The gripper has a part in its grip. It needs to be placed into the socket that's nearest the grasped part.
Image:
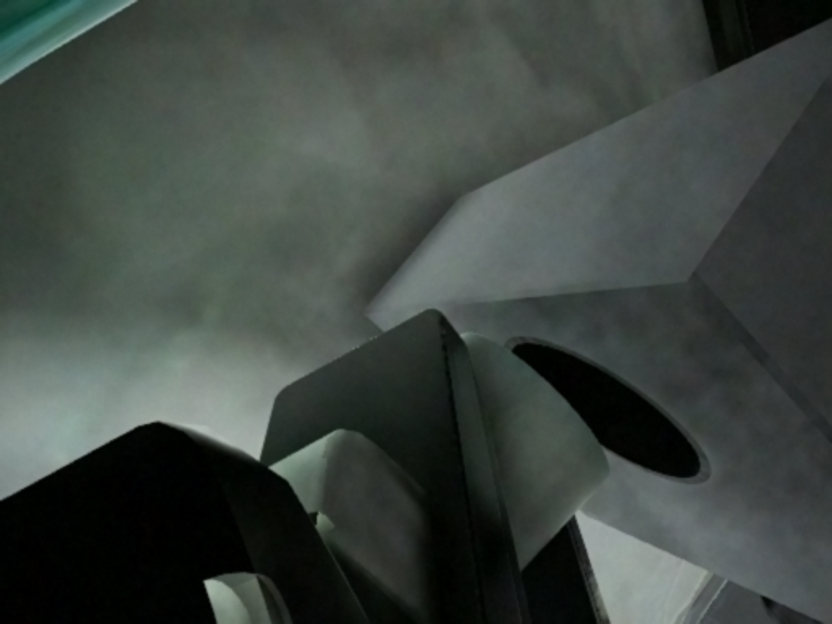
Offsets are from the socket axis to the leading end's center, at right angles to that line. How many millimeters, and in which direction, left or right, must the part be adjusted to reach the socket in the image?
7 mm, right
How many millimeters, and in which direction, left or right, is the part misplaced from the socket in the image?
7 mm, left
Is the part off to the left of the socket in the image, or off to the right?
It's off to the left.
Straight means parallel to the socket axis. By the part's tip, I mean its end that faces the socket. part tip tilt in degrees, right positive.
8
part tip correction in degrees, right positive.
-8
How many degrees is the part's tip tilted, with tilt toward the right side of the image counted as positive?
8°
